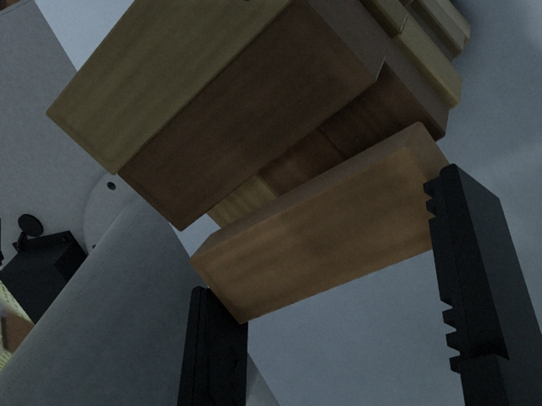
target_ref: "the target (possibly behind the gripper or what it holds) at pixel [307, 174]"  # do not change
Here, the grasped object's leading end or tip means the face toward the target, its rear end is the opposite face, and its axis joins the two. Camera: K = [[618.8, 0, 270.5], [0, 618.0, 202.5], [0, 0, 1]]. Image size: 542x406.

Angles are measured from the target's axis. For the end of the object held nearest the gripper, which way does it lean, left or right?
left
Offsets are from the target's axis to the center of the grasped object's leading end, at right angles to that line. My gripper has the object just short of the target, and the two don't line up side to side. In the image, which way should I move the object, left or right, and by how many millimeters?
Left, 8.8 mm
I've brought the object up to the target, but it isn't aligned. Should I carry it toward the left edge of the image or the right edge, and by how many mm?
The left edge, 8.8 mm
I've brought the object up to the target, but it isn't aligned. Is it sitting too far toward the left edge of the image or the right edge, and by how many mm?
The right edge, 8.8 mm
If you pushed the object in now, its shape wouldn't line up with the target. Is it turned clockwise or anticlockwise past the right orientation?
It's turned clockwise past it.
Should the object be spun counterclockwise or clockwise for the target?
Counterclockwise
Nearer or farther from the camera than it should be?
farther
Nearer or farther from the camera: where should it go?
nearer
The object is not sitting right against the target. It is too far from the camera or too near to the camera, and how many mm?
Too far from the camera, by 4.8 mm.
